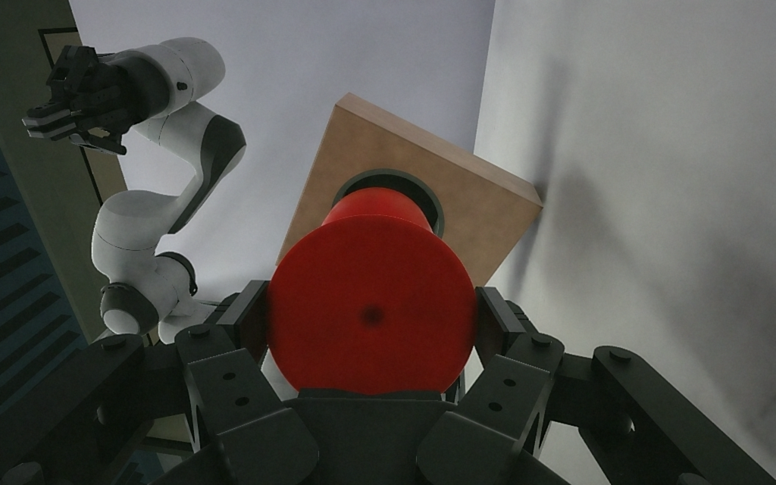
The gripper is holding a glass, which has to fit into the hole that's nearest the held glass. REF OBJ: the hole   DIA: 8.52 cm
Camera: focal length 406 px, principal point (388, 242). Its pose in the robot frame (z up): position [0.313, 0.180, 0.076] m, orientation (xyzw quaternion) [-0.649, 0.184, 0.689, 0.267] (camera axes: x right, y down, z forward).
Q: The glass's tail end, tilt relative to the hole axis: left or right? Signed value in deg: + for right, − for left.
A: 2

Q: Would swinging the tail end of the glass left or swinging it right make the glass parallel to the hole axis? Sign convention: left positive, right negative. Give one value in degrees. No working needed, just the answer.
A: 2

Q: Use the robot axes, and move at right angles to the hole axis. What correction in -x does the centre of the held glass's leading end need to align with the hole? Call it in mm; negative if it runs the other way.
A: -0.6

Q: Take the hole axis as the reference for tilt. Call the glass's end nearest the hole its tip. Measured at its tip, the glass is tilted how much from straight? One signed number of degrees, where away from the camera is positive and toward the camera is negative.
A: +22°

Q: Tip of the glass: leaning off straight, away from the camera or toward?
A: Away

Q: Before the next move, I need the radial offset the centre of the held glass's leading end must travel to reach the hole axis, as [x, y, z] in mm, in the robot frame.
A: [0.6, 0.3, -3.7]

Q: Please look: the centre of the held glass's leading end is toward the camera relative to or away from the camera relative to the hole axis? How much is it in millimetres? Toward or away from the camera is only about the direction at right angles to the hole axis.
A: 1.5 mm away

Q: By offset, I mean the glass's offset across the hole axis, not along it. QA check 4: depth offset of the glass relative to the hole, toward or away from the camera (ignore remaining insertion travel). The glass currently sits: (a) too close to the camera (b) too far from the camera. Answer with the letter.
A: b

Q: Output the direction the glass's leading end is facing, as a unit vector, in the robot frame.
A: [-0.69, 0.72, 0.12]
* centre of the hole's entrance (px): (386, 223)
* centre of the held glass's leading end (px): (376, 243)
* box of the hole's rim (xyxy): [336, 174, 438, 266]
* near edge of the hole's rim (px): (400, 176)
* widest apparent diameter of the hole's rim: 103 px
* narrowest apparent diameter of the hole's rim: 91 px
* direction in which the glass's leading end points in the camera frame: [-0.02, -0.16, 0.99]
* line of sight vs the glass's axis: 10°
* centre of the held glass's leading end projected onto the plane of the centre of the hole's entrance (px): (382, 223)
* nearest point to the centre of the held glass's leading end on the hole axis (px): (381, 242)
